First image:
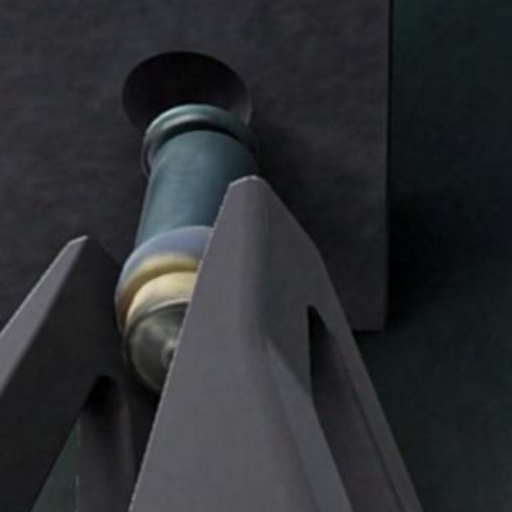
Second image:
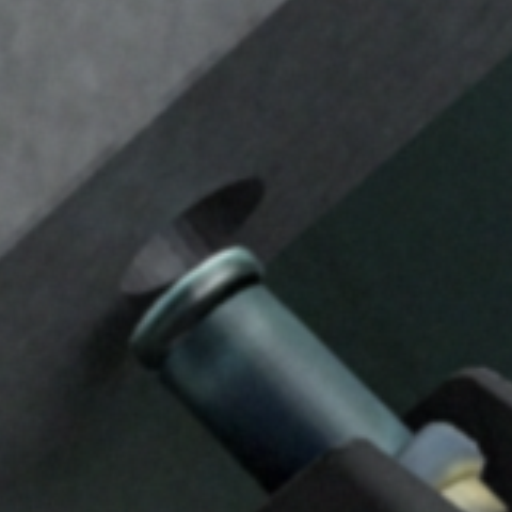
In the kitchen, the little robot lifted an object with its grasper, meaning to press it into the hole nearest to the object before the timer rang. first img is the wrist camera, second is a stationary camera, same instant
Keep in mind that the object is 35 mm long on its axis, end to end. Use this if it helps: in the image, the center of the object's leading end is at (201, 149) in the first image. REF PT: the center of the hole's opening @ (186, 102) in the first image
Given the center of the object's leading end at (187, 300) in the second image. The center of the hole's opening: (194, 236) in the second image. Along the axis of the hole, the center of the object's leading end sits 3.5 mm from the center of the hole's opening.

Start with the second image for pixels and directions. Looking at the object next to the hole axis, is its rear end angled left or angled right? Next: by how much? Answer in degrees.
Right, 5°
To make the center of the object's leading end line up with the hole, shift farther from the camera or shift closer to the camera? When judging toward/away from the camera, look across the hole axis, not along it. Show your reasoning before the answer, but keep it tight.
The second image: leading end at (187, 300), hole at (194, 236)
The first image: leading end at (201, 149), hole at (186, 102)
Let g be the gap along the axis, d the offset away from the second image's camera, and s the offset to the right in the second image
s ≈ -4.0 mm
In the second image it looks 4.1 mm out along the axis: 0.96 g + 0.28 d = 4.1
In the first image it looks 2.5 mm across the axis (right is positive): 1.0 d + 0.07 s = 2.5
Solving: g = 3.5 mm, d = 2.8 mm
Answer: Closer
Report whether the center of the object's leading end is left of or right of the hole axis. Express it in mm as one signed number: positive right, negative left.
-4.0
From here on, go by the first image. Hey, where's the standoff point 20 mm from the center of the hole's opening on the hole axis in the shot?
(171, 220)
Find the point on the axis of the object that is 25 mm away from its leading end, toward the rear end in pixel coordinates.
(185, 295)
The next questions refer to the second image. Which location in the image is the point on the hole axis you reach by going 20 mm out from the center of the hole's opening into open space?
(329, 408)
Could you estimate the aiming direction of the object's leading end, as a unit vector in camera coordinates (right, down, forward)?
[-0.67, -0.72, 0.18]
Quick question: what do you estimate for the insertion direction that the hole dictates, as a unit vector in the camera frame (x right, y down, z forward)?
[-0.61, -0.77, 0.18]
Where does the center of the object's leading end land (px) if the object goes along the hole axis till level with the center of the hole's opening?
(164, 270)
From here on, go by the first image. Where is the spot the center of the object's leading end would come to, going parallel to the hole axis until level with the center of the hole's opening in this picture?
(203, 130)
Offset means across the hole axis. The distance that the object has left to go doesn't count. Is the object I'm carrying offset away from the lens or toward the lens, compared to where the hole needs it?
It's offset away from the lens.
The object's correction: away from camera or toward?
Toward the camera.
